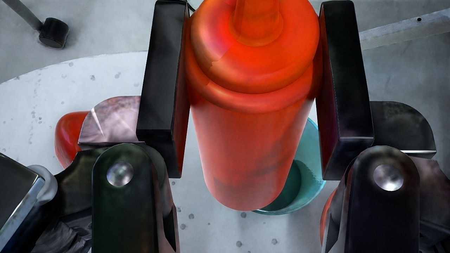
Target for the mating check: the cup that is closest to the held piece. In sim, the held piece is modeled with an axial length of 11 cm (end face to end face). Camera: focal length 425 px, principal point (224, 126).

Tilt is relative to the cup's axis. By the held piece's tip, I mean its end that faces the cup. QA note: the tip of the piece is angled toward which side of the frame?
Left
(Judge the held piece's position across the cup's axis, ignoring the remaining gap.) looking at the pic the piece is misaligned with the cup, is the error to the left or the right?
to the left
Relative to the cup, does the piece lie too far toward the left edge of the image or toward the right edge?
It lies too far toward the left edge.
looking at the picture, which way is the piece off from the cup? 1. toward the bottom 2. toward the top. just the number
1
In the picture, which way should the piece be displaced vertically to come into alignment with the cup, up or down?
Up
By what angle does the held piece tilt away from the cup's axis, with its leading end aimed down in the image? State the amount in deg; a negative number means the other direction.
6
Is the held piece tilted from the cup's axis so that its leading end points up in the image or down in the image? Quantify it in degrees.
6 deg down
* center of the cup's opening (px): (272, 158)
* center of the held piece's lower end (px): (245, 170)
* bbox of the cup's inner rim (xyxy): [217, 107, 327, 212]
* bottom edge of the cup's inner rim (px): (273, 214)
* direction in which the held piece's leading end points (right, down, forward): [0.00, 0.37, 0.93]
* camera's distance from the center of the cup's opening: 18.1 cm
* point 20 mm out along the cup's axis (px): (273, 147)
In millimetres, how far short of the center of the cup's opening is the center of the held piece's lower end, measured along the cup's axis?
Unclear from nearly end-on: probably 0 to 10 mm. A side view would help.
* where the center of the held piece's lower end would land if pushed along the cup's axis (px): (245, 172)
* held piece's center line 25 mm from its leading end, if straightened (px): (242, 158)
